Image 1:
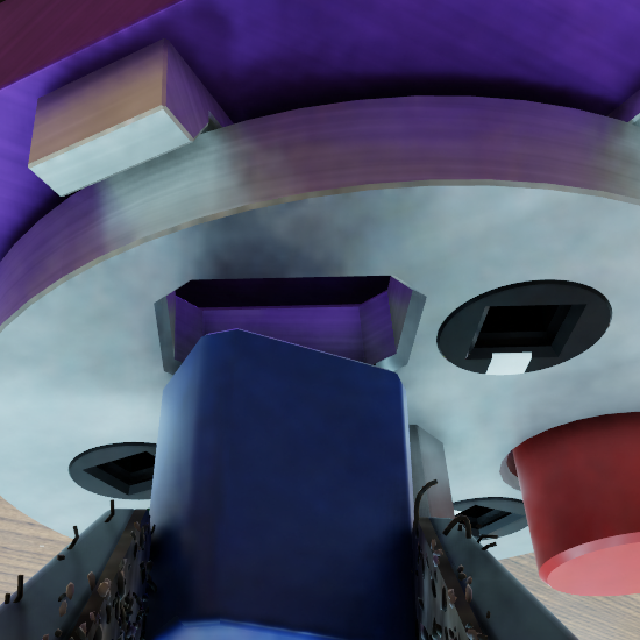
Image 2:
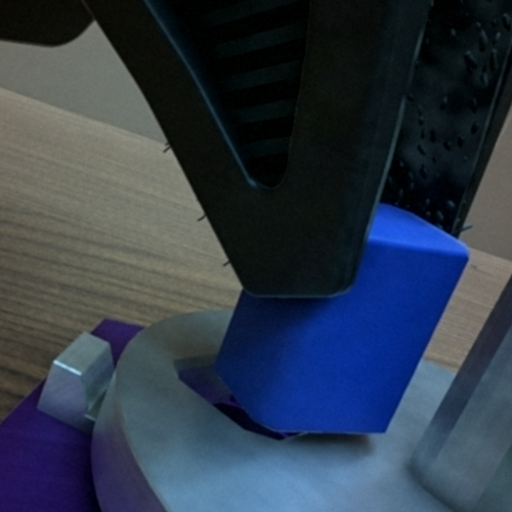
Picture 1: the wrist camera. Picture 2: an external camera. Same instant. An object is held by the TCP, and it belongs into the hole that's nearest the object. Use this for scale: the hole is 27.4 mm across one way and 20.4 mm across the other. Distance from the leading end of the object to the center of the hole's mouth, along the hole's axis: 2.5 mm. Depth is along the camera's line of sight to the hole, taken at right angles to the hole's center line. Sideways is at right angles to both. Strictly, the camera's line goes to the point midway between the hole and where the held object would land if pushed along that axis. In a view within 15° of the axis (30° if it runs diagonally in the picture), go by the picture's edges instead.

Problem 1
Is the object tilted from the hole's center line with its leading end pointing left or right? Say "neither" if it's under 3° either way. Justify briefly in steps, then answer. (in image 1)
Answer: Leading end at (283, 383)
20 mm back along its center line: (280, 544)
If it were straight, that would be at (293, 545)
The difference has a component of 13.2 px left
At about 9.31 px/mm, that's 13.2 / 9.31 = 1.4 mm
Its rear end leans asin(1.4 / 20) = 4° that way, so its leading end points right
Final answer: Right
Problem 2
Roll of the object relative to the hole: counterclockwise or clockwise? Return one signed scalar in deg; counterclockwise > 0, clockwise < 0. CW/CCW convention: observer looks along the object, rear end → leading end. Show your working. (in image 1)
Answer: Across its leading end, its midline runs from (181, 357) to (378, 407)
Matched to the hole, that would run from (175, 379) to (392, 387)
So it's rolled about 23° clockwise
Final answer: -23
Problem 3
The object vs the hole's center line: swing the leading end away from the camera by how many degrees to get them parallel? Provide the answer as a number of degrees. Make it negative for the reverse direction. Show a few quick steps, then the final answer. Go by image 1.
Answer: If it were straight, the object would be seen about 61° from end-on
It's seen about 60° from end-on
Its rear end leans 61 - 60 = 1° closer to the camera, so its leading end points farther from the camera
Final answer: -1
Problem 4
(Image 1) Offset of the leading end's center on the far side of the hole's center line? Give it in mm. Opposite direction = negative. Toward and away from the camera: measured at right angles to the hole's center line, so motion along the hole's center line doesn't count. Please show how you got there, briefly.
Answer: Image 1: leading end at (283, 383), hole at (288, 335)
Image 2: leading end at (297, 399), hole at (261, 389)
Let g be the gap along the axis, d the offset away from image 1's camera, and s the offset to the right in image 1
s ≈ -0.9 mm
In image 1 it looks 5.7 mm out along the axis: 0.84 g + 0.54 d = 5.7
In image 2 it looks 5.8 mm across the axis (right is positive): 0.93 d + 0.37 s = 5.8
Solving: g = 2.5 mm, d = 6.6 mm
Final answer: 6.6
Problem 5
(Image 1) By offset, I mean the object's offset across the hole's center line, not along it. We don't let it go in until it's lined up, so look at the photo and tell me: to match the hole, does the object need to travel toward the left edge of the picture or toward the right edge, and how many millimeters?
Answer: Toward the right edge, 0.9 mm
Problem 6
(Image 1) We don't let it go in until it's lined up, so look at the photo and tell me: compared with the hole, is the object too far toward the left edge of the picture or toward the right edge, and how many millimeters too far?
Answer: Toward the left edge, 0.9 mm
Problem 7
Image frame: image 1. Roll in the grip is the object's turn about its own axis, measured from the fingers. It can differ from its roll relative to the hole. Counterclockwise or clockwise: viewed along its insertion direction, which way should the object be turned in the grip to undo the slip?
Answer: It should be turned counterclockwise in the grip.
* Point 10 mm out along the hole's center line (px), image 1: (293, 412)
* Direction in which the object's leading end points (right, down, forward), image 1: [0.04, -0.82, 0.58]
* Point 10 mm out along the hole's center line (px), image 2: (284, 338)
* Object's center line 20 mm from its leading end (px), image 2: (344, 290)
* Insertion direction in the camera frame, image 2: [-0.31, 0.89, 0.33]
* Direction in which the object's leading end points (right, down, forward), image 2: [-0.25, 0.90, 0.37]
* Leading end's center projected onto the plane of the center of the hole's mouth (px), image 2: (291, 413)
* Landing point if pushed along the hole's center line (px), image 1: (282, 365)
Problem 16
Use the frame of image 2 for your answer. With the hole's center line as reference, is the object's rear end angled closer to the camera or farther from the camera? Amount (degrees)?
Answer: 3° closer
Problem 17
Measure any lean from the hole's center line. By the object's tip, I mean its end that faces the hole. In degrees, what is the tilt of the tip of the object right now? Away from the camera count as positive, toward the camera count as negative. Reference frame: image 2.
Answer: +3°
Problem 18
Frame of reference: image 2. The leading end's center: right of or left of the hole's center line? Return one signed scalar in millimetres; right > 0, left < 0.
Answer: 5.9
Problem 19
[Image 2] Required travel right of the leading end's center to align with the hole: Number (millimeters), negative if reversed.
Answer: -5.9
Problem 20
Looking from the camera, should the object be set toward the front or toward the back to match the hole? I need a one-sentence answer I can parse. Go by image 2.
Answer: It should be set toward the back.
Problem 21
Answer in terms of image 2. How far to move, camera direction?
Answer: 3.1 mm away from the camera.
